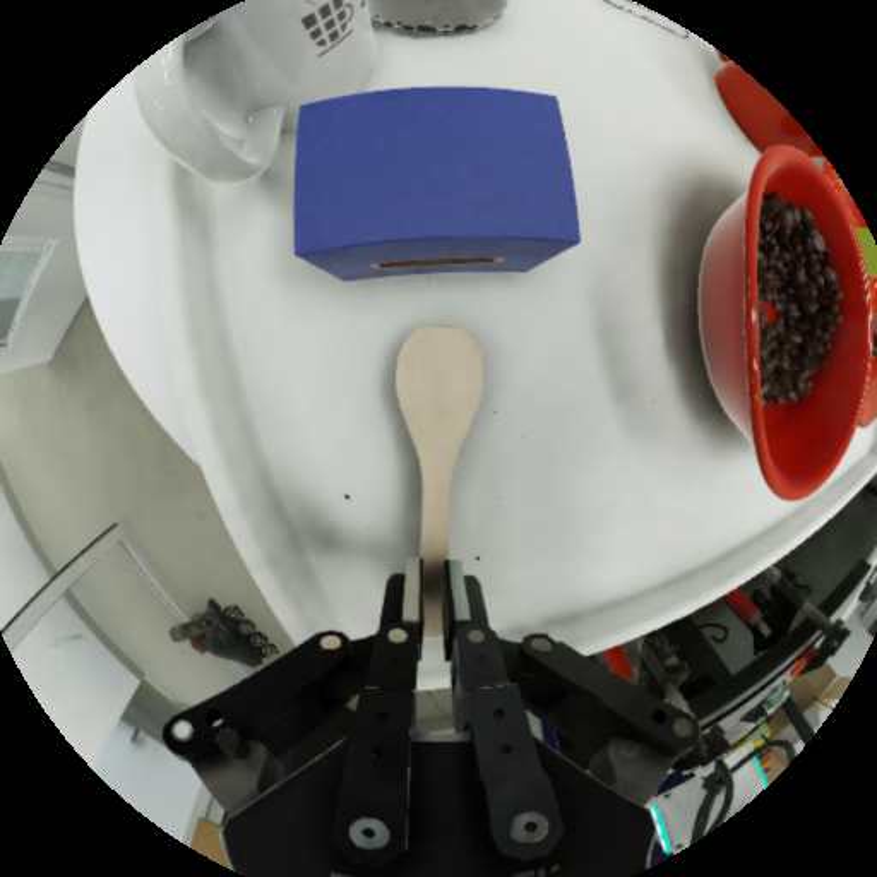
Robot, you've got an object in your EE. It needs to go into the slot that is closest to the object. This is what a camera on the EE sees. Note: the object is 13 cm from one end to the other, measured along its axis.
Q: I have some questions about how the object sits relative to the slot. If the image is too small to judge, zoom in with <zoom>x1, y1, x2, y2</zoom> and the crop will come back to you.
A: <zoom>190, 210, 630, 650</zoom>
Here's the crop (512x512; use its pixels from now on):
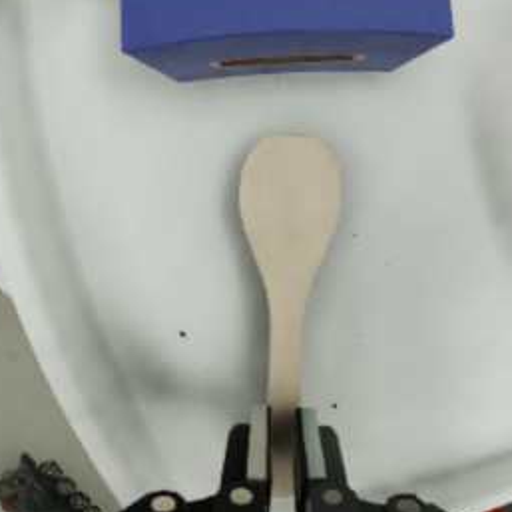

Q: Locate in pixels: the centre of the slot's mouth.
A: [288, 60]

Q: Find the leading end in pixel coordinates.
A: [292, 133]

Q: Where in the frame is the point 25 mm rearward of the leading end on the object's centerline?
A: [289, 218]

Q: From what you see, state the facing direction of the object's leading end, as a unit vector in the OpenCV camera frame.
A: [0.03, -0.98, -0.18]

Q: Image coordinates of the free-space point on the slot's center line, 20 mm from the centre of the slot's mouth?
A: [292, 134]

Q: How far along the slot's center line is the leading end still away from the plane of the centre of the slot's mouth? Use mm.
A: 19.7 mm

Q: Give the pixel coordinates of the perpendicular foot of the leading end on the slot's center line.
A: [292, 132]

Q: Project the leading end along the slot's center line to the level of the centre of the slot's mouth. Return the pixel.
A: [288, 68]

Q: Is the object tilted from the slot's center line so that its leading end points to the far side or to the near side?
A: far side

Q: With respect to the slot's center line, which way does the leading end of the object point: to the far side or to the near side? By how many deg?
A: 8 degrees to the far side

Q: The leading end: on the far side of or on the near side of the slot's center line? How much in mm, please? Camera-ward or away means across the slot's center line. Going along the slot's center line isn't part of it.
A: Hard to tell from this view: probably between 7.0 mm to the far side and 19.0 mm to the far side. A closer look or another angle would help.

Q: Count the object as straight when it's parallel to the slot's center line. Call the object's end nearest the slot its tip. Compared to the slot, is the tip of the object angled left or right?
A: Right.

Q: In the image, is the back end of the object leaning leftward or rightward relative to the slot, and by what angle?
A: Leftward, 5°
